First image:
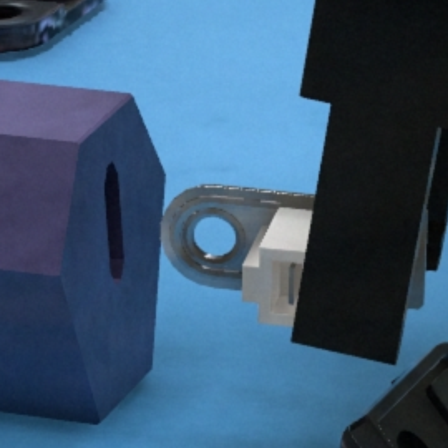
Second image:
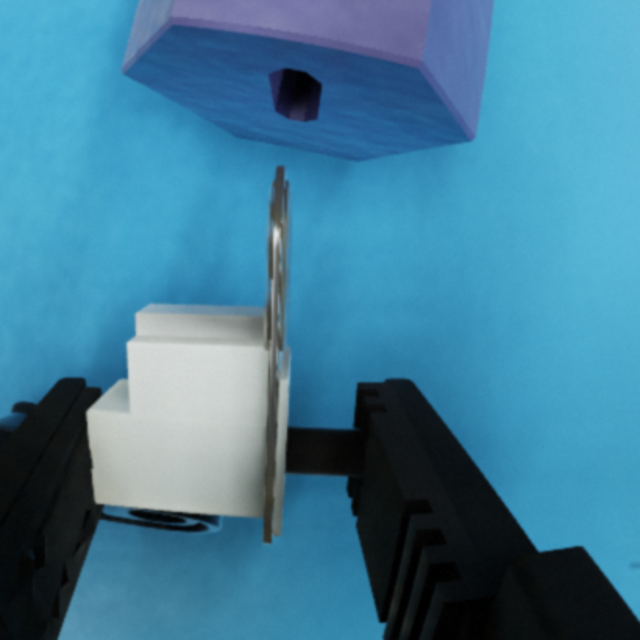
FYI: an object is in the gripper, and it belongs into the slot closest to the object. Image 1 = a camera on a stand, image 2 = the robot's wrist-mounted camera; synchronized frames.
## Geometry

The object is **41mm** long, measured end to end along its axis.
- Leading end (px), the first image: (160, 230)
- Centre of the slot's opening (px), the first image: (114, 223)
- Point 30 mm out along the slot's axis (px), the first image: (296, 244)
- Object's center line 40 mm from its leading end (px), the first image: (419, 257)
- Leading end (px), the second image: (281, 166)
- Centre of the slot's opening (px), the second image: (295, 99)
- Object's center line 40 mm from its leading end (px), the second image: (271, 504)
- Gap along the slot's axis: 7.8 mm
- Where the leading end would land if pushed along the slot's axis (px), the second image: (295, 99)
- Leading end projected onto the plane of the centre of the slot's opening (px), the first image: (114, 225)

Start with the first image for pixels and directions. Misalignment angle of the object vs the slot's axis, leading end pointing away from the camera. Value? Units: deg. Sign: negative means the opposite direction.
-11.1
